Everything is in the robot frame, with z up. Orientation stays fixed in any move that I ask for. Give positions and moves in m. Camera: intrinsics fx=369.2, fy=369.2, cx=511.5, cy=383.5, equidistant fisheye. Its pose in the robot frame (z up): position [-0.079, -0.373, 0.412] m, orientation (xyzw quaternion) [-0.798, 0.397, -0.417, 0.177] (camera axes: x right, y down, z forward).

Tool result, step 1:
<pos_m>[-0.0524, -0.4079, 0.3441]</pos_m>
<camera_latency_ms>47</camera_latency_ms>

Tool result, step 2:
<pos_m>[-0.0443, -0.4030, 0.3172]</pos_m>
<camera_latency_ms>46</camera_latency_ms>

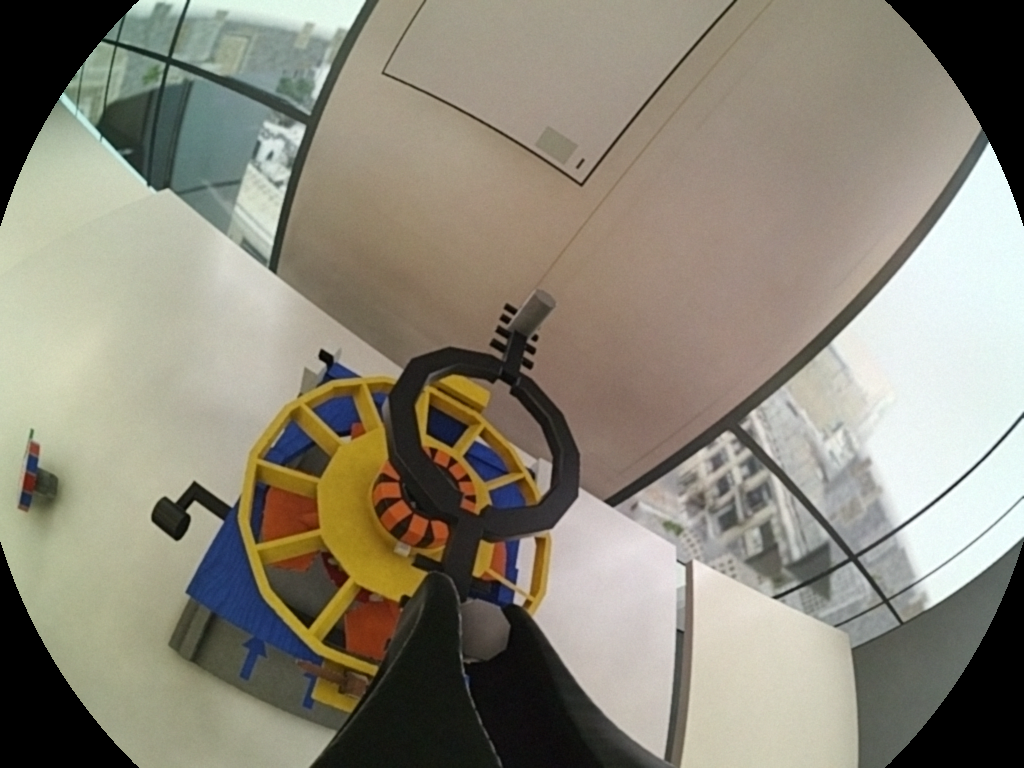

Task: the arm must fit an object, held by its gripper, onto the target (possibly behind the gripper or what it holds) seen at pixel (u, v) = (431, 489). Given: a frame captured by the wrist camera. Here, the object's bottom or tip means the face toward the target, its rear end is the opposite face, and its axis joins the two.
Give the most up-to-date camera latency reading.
46 ms
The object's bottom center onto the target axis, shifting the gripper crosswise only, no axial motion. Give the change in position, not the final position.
[0.0163, 0.0016, 0.0000]
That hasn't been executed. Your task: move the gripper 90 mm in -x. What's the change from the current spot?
[-0.0900, 0.0000, 0.0000]
